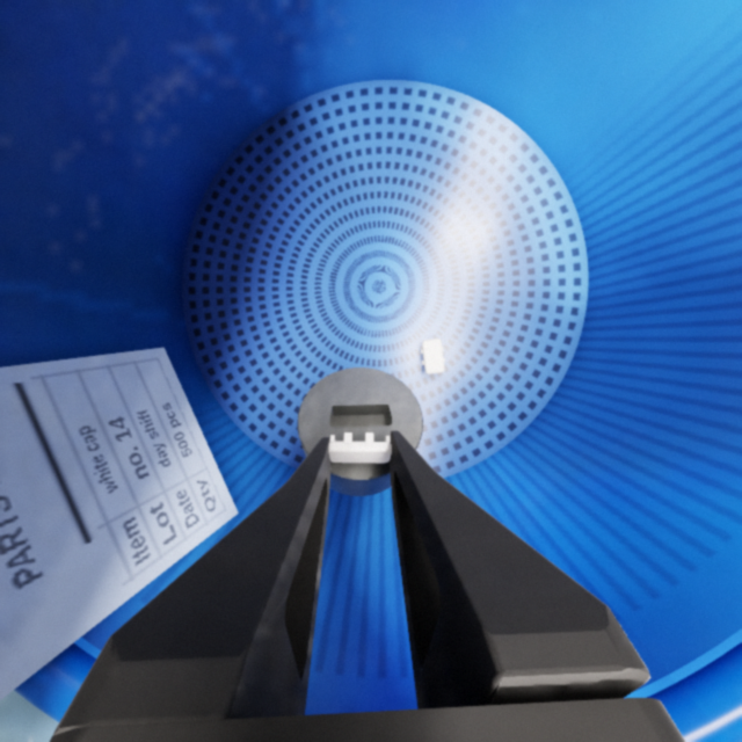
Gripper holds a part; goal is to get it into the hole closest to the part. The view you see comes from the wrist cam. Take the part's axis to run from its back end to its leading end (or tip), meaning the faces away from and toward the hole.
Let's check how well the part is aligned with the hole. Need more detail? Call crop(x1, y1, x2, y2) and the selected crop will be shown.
crop(260, 330, 470, 540)
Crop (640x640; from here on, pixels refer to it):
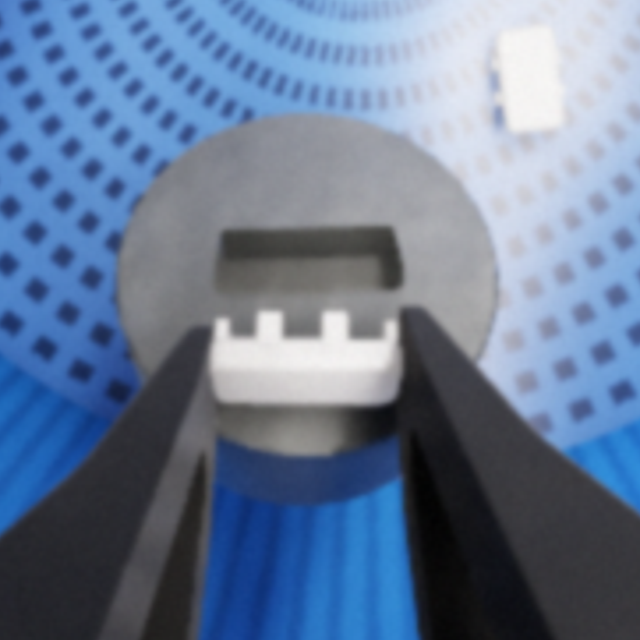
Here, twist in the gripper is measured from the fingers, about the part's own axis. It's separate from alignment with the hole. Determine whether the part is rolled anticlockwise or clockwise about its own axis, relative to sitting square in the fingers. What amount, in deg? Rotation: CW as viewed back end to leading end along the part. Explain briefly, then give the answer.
Across its leading end, its midline runs from (225, 382) to (385, 383)
Square in the fingers, that would run from (225, 384) to (385, 382)
So it's rolled about 1° clockwise
Answer: clockwise, 1 deg
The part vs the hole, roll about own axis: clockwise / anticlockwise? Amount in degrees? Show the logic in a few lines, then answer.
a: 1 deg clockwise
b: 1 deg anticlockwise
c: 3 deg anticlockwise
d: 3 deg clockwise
Across its leading end, its midline runs from (225, 382) to (385, 383)
Matched to the hole, that would run from (225, 386) to (385, 379)
So it's rolled about 3° clockwise
Answer: d
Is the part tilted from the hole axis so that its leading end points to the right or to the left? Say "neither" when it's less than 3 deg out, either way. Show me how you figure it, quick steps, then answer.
Leading end at (305, 383)
10 mm back along its center line: (306, 354)
If it were straight, that would be at (307, 352)
The difference has a component of 1.2 px to the left
At about 7.95 px/mm, that's 1.2 / 7.95 = 0.2 mm
Its back end leans asin(0.2 / 10) = 1° that way, so its leading end points to the right
Answer: neither
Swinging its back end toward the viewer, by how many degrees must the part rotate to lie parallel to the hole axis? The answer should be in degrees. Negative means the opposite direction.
-1
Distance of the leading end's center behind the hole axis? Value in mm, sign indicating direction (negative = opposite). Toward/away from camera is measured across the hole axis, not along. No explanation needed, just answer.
-19.5
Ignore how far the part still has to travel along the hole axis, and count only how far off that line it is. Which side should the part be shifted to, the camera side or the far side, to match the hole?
The far side, 19.5 mm.
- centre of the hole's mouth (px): (309, 259)
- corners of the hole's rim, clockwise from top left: (215, 230), (398, 225), (405, 289), (213, 295)
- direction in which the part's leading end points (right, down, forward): [-0.03, 0.60, 0.80]
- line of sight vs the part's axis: 20 deg
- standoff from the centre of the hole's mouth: 1.1 mm
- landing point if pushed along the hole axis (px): (305, 386)
